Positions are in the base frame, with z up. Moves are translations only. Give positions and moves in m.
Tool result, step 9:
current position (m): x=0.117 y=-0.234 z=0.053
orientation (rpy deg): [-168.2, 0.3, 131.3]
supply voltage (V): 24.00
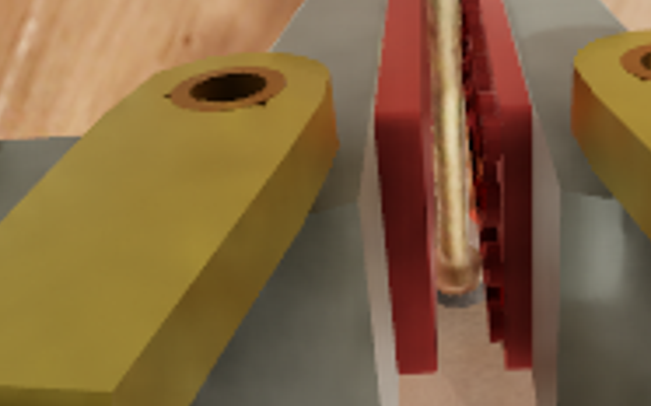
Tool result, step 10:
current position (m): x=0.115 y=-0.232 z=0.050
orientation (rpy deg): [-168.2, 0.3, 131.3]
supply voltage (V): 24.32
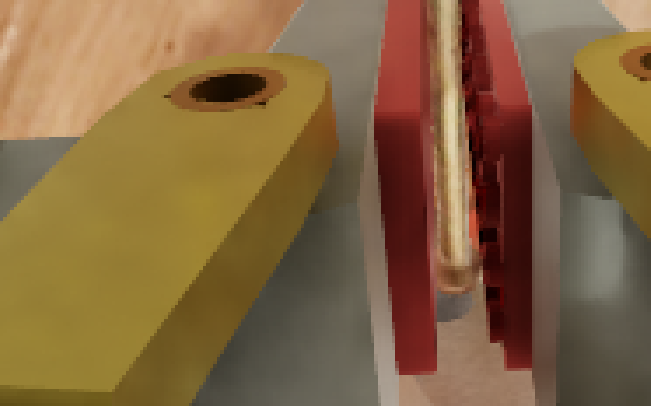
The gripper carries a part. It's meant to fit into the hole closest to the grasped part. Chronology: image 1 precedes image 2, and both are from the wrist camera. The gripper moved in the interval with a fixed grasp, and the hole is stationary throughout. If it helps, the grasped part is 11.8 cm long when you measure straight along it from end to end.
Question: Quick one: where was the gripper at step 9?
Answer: x=0.117 y=-0.234 z=0.053

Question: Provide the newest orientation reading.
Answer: [-168.2, 0.3, 131.3]
